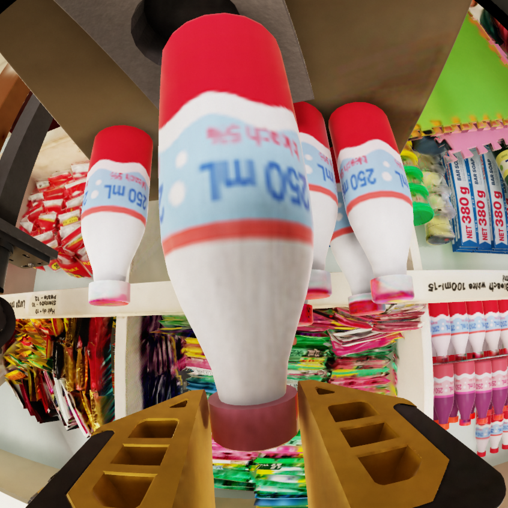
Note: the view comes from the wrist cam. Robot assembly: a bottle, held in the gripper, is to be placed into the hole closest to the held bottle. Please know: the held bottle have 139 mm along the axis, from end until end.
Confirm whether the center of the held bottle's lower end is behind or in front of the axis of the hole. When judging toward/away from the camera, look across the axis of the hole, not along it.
Behind
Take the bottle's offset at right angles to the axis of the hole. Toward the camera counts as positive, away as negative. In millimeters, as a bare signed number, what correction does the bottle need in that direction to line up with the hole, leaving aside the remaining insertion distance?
2.8
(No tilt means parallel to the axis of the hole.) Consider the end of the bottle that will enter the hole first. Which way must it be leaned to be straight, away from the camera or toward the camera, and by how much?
Away from the camera, 10°
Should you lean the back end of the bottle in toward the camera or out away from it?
toward
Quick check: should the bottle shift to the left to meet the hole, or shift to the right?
It should shift to the left.
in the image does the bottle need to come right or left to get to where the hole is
left
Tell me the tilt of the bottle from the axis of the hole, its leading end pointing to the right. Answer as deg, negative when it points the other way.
-7
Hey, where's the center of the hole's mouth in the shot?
[186, 30]
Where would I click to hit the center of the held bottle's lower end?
[221, 53]
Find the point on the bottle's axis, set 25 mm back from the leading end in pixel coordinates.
[225, 96]
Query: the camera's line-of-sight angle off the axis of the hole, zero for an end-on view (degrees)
27 degrees
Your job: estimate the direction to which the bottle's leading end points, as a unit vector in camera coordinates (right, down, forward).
[-0.09, -1.00, 0.01]
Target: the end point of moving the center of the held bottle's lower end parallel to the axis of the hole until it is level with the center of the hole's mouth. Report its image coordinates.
[222, 39]
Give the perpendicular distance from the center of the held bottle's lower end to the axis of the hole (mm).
15.9 mm
